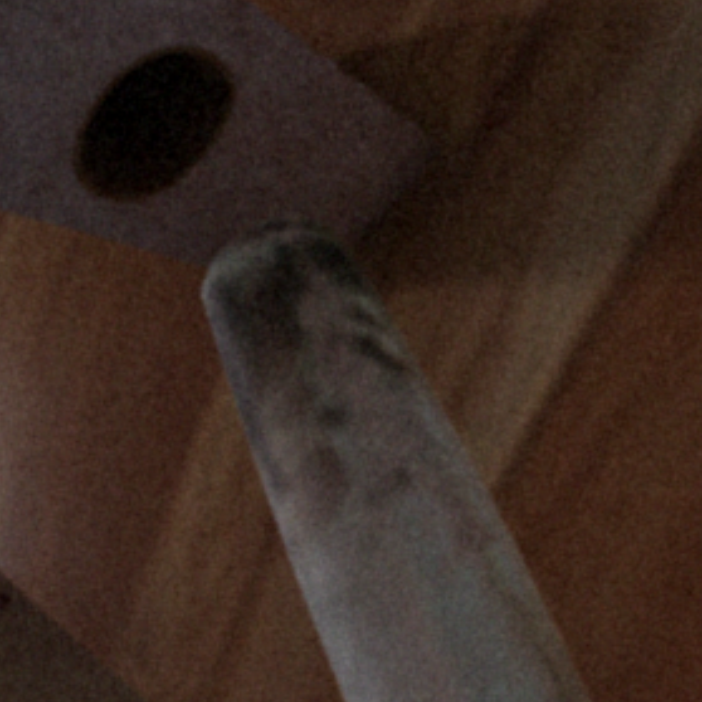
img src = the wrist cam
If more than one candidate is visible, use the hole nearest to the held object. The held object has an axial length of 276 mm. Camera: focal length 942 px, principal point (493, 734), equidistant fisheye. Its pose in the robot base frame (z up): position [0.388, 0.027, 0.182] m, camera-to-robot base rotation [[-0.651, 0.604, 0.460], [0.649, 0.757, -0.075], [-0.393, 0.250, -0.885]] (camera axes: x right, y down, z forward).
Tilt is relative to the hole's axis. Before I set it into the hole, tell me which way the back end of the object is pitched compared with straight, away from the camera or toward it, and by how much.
Toward the camera by 7°

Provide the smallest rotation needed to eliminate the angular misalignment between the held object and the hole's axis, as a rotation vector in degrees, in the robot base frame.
[-11, 0, 13]

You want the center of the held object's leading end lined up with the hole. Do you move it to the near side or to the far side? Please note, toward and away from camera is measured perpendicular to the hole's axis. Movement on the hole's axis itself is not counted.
near side

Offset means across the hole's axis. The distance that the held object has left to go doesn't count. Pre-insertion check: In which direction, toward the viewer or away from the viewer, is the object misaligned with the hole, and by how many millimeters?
Away from the viewer, 10 mm

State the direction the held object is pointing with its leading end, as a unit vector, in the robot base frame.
[-0.22, -0.96, -0.19]

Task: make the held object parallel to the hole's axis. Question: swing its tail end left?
no

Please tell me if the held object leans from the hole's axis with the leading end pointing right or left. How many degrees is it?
right, 15 degrees
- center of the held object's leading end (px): (271, 261)
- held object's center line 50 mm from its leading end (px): (392, 533)
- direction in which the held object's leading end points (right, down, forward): [-0.41, -0.90, 0.14]
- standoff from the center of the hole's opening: 30 mm
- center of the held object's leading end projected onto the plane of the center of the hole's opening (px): (172, 164)
